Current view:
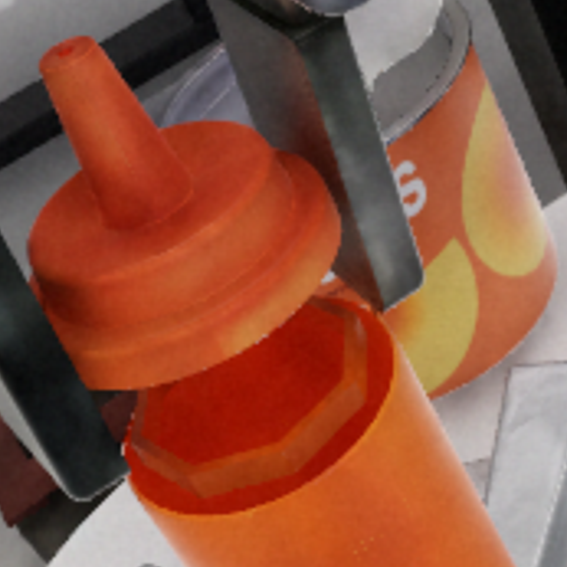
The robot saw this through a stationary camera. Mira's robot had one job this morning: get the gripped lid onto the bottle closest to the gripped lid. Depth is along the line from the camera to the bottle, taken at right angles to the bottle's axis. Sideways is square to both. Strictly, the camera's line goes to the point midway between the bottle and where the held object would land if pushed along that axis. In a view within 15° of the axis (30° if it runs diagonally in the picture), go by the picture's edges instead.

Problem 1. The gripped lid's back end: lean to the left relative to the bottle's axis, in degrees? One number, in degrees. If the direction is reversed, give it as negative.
-3
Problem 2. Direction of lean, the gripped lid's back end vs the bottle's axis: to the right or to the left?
Right
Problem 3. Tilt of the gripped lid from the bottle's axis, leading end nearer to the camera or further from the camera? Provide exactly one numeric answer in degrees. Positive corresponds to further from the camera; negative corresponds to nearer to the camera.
-4
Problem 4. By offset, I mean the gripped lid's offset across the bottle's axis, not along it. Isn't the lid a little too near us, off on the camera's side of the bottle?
Yes
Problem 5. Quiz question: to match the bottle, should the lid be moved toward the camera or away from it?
Away from it
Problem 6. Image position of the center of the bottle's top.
(244, 377)
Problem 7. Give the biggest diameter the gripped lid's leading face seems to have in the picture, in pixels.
328
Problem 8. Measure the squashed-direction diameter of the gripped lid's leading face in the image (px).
160
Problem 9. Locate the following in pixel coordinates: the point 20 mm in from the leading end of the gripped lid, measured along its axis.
(114, 130)
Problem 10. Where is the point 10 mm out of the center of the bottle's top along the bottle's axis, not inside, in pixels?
(208, 315)
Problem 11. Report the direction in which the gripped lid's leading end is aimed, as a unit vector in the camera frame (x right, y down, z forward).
[0.34, 0.80, 0.50]
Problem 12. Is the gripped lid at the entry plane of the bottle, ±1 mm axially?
No
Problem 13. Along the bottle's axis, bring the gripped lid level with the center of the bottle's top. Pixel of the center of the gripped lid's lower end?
(254, 391)
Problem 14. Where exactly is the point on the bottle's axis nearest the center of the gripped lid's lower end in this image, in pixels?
(181, 269)
